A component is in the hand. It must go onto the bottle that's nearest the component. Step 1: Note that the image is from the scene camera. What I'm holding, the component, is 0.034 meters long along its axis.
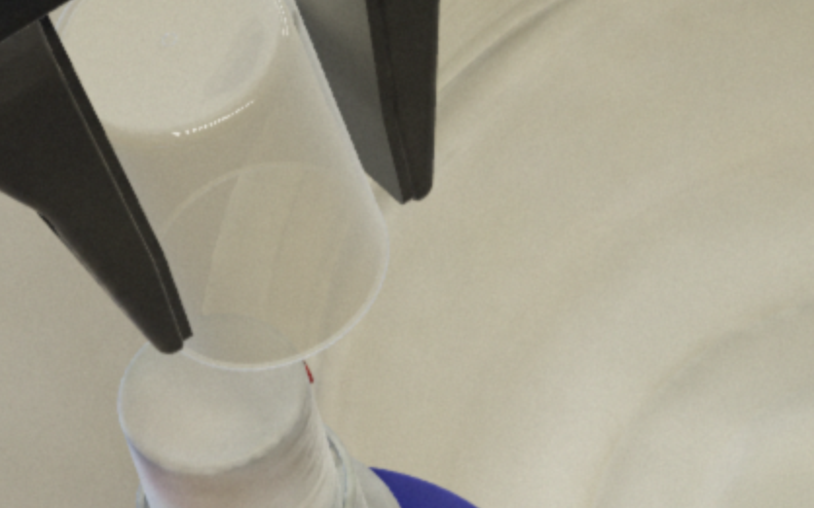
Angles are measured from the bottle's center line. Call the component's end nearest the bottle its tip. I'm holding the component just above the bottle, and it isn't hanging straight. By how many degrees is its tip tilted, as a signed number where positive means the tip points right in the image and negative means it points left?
4°

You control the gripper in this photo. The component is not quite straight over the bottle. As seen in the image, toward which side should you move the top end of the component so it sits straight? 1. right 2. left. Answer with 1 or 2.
1

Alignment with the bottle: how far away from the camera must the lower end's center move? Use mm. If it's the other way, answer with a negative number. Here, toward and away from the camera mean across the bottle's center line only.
-2
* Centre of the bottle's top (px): (210, 388)
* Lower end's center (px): (266, 265)
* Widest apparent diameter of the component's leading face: 253 px
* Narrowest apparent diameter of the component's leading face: 201 px
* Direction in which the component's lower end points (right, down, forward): [0.22, 0.51, 0.83]
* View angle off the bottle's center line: 36°

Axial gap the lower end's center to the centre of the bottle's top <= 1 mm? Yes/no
No
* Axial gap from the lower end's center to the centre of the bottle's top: 13 mm
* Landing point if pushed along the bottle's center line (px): (291, 346)
